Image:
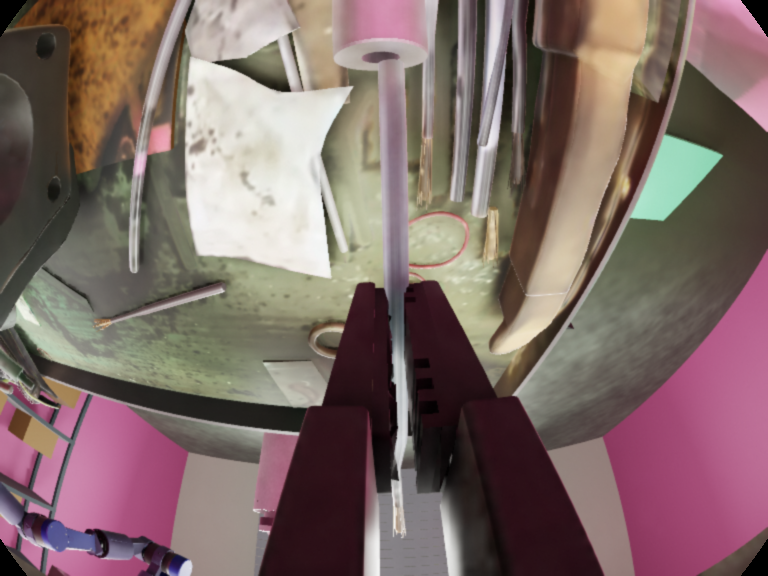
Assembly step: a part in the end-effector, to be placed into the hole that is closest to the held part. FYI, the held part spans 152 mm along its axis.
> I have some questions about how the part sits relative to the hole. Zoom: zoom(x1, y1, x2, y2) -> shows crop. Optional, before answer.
zoom(320, 0, 490, 170)
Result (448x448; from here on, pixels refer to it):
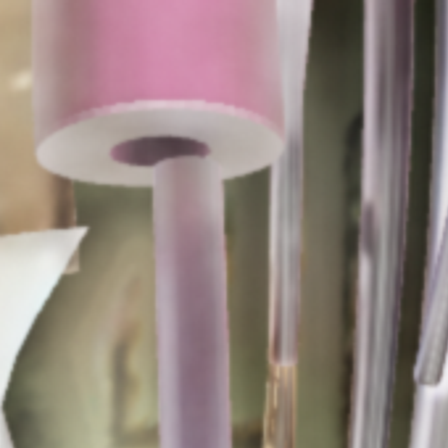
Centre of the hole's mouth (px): x=160, y=152
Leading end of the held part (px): x=187, y=167
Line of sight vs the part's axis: 70.2°
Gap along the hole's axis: 1.9 mm
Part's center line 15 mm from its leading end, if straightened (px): x=194, y=365
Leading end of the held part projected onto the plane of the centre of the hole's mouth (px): x=186, y=144
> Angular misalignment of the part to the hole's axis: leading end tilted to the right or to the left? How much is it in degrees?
Left, 0.1°
